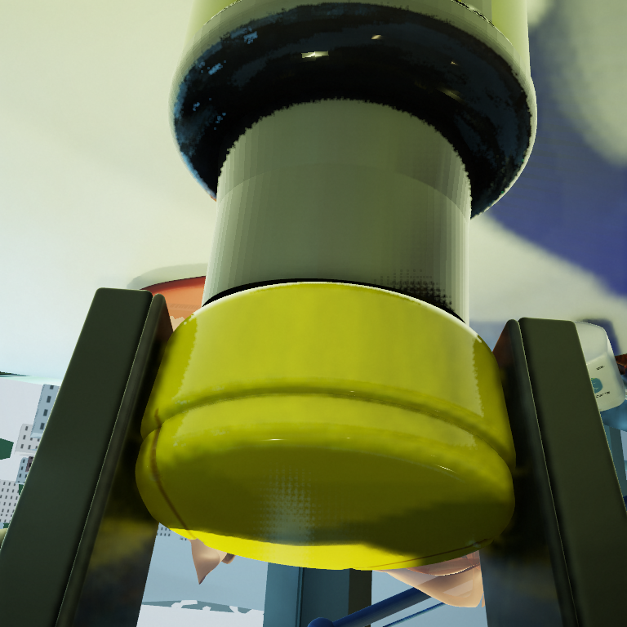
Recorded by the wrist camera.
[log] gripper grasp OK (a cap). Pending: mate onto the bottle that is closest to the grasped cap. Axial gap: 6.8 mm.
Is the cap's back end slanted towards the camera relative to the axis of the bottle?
Yes
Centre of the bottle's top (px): [332, 334]
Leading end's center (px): [328, 389]
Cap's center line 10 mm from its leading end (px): [323, 467]
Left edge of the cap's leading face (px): [165, 378]
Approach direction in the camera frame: [0.07, -0.93, 0.36]
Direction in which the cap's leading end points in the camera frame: [0.08, -0.79, 0.61]
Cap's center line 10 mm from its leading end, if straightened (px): [323, 474]
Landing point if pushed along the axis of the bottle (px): [332, 337]
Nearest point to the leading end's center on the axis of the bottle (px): [329, 388]
